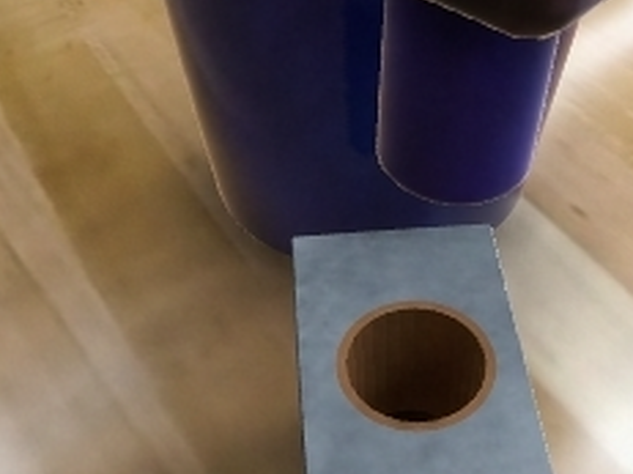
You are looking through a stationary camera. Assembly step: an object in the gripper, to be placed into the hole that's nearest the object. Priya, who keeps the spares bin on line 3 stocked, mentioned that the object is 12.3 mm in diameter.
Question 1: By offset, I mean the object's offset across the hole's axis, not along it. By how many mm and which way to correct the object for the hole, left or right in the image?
2 mm left

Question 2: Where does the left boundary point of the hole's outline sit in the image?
(346, 357)

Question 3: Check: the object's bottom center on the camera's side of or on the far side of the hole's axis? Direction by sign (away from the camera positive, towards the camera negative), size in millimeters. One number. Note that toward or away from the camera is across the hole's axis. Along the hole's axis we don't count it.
0

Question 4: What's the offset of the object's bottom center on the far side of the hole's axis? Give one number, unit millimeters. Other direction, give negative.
0

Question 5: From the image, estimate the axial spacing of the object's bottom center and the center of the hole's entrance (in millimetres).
29 mm

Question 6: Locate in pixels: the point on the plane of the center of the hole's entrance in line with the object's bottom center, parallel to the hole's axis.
(435, 365)

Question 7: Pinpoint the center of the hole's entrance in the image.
(416, 362)

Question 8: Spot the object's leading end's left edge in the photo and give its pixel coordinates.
(376, 149)

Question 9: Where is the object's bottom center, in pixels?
(453, 156)
